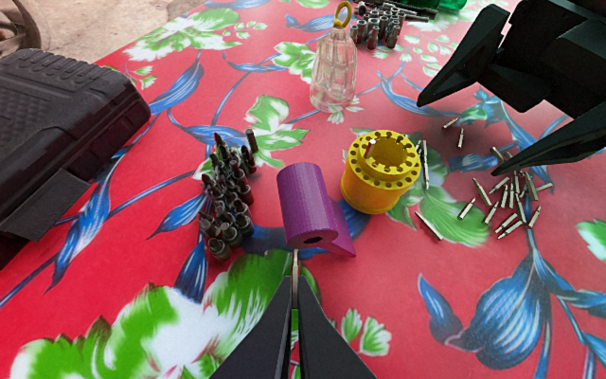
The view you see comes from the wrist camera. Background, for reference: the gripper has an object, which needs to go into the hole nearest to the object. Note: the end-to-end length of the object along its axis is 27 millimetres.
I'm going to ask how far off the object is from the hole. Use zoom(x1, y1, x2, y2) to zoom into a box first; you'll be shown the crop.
zoom(240, 210, 340, 310)
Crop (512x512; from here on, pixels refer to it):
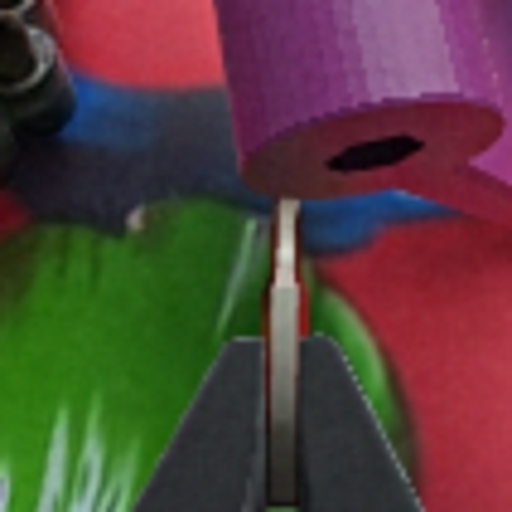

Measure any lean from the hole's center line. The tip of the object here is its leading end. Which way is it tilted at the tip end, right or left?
right

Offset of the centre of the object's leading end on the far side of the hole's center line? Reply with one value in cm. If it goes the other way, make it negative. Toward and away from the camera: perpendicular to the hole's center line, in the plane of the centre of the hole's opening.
0.2

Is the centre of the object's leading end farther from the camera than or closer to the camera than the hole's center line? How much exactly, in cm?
0.2 cm farther

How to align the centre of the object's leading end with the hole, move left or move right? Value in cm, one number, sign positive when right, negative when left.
0.9

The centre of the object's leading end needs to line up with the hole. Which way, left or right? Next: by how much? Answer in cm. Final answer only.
0.9 cm right

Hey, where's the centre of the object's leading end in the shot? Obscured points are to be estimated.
(286, 200)

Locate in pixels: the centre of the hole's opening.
(374, 154)

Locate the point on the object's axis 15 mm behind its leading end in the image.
(284, 362)

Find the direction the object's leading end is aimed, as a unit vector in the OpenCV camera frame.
[0.00, -0.84, 0.55]

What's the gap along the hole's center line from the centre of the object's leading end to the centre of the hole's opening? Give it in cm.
0.2 cm

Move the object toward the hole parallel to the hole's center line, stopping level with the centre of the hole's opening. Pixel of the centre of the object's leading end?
(282, 179)
